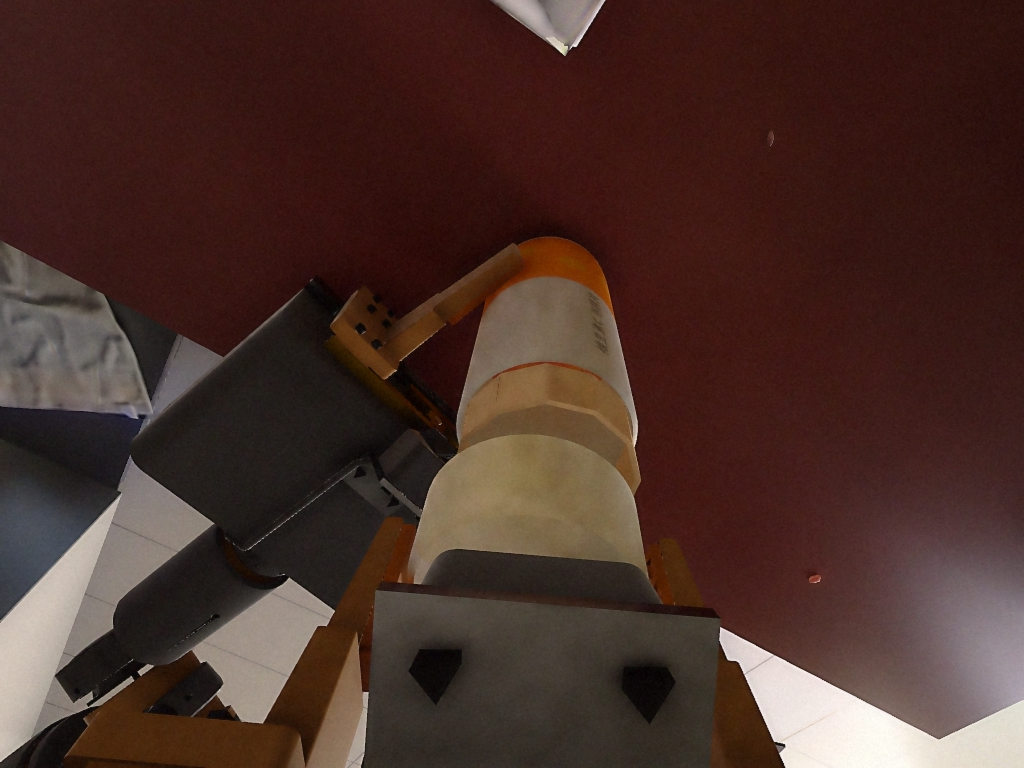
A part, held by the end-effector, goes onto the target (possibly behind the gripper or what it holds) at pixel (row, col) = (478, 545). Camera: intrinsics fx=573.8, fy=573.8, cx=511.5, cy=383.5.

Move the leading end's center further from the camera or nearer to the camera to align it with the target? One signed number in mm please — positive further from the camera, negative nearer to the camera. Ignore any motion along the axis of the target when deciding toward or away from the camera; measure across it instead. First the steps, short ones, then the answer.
Leading end at (529, 520), target at (545, 478)
Gap along the axis ≈ 10.1 mm
Pushed straight on, it lands at (531, 492)
Its miss has a component of 13.9 px further from the camera
Scale that way ≈ 2.99 px/mm
Offset = 13.9 / 2.99 = 4.6 mm
Answer: -4.6
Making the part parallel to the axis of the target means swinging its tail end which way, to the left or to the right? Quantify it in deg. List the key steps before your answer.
Leading end at (529, 520)
10 mm back along its center line: (528, 551)
If it were straight, that would be at (528, 551)
The difference has a component of 0.3 px to the left
At about 4.37 px/mm, that's 0.3 / 4.37 = 0.1 mm
Its tail end leans asin(0.1 / 10) = 1° that way, so its leading end points to the right
Answer: right, 1 degree
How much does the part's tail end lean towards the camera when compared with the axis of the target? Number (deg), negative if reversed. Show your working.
If it were straight, the part would be seen about 44° from end-on
It's seen about 44° from end-on
Its tail end leans 44 - 44 = 0°
Answer: 0
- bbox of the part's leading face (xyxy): [426, 433, 636, 591]
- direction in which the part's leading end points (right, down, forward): [0.06, -0.50, 0.86]
